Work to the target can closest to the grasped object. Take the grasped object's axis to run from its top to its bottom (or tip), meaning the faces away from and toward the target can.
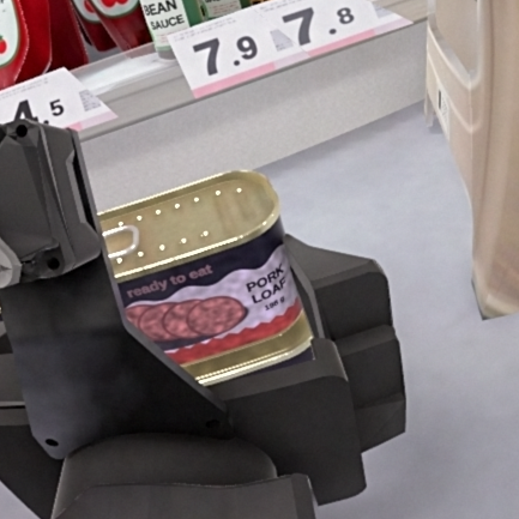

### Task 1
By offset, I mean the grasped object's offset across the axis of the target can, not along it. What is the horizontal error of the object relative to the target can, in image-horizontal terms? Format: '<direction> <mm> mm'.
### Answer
left 2.6 mm
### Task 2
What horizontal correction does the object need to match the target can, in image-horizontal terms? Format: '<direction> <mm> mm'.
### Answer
right 2.6 mm
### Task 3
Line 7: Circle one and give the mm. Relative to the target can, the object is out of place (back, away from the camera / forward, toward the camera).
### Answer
Back, away from the camera, 6.1 mm
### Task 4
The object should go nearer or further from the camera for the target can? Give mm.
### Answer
Nearer, 6.1 mm.
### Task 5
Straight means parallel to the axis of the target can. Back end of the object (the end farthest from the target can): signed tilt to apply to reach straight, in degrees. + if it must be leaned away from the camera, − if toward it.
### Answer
-1.9°
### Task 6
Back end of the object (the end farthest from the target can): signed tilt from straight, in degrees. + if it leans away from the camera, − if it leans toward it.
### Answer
1.9°
